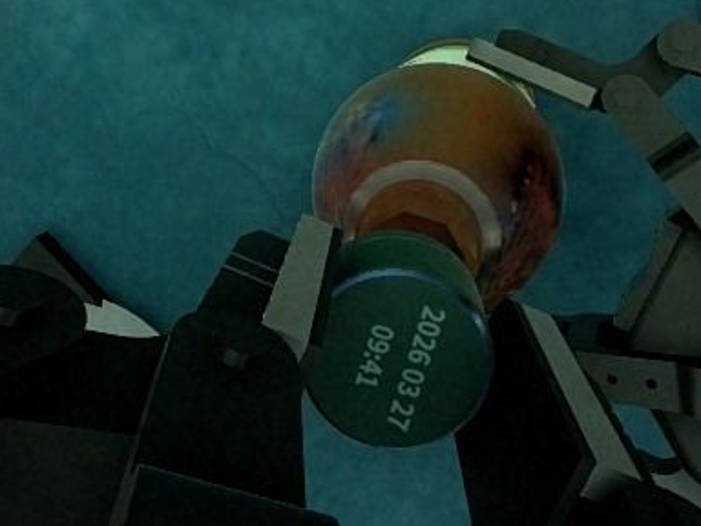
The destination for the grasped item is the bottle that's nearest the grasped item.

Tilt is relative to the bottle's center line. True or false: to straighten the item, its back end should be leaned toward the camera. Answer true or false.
false
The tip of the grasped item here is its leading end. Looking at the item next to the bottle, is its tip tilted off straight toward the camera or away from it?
Its tip is tilted off away from the camera.
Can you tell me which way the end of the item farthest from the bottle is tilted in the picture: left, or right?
Right
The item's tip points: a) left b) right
a
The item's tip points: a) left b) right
a
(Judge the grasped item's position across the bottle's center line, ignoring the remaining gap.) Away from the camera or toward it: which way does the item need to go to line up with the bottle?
toward
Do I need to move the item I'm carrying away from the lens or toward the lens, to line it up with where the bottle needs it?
I need to move it toward the lens.
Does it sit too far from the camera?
Yes.
